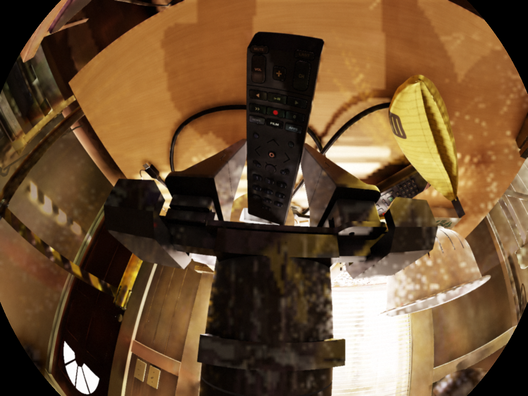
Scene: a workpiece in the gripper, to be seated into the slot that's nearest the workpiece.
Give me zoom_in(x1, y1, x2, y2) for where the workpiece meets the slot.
zoom_in(160, 80, 380, 300)
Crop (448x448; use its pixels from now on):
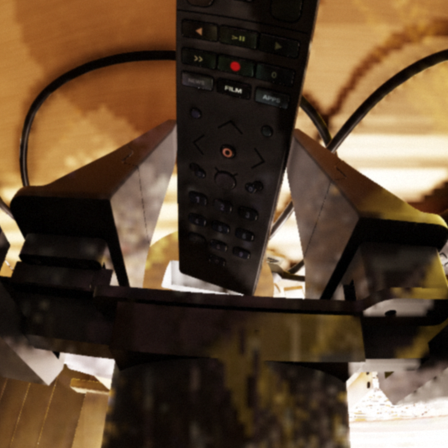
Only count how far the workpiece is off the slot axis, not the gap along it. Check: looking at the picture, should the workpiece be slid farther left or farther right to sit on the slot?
Farther left
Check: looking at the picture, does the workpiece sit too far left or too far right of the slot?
Too far right
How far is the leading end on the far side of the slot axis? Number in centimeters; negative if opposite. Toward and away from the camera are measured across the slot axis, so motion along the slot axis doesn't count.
-0.06
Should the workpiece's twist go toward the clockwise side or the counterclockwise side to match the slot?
counterclockwise
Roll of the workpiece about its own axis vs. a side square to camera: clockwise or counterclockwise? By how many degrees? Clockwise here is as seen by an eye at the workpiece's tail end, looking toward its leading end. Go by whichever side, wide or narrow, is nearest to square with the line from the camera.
15 deg clockwise
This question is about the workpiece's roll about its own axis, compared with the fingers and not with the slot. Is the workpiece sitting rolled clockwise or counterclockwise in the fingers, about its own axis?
Clockwise
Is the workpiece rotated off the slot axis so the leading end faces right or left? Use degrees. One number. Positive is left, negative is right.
-1
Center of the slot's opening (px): [204, 280]
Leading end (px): [220, 274]
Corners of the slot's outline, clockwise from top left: [168, 259], [245, 272], [242, 302], [160, 288]
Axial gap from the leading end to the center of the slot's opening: 0.88 cm
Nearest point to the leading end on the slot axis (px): [205, 271]
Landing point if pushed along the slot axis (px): [218, 283]
